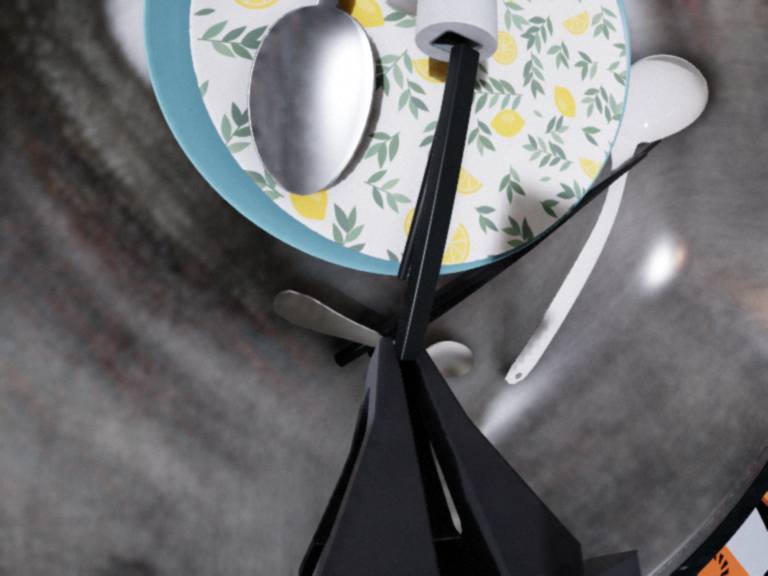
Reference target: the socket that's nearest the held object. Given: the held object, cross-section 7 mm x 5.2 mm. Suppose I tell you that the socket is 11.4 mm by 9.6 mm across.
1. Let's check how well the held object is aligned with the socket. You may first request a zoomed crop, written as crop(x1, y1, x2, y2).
crop(410, 10, 540, 140)
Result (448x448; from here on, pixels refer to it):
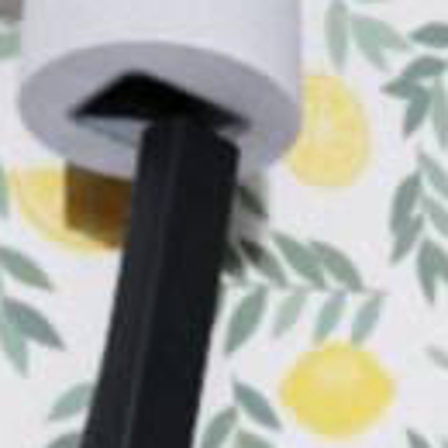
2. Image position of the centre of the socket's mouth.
[158, 118]
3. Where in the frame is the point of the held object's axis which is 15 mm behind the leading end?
[166, 294]
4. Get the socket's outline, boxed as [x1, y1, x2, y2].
[67, 69, 251, 162]
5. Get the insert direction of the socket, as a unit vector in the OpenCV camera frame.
[0.10, -0.98, -0.16]
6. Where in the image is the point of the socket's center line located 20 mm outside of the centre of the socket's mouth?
[147, 330]
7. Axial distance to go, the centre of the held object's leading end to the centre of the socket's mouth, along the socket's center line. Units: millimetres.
1 mm
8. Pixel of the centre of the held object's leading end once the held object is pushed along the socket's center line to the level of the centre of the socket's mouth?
[193, 121]
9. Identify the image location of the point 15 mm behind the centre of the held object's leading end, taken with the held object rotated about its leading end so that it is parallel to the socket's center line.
[185, 292]
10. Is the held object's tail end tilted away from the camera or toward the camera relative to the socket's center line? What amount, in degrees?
Away, 3.7°
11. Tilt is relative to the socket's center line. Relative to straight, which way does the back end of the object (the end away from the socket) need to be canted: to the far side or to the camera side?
Camera side
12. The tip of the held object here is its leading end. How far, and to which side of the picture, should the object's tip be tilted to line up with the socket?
5.7° to the left
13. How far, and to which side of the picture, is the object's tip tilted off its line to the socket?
5.7° to the right
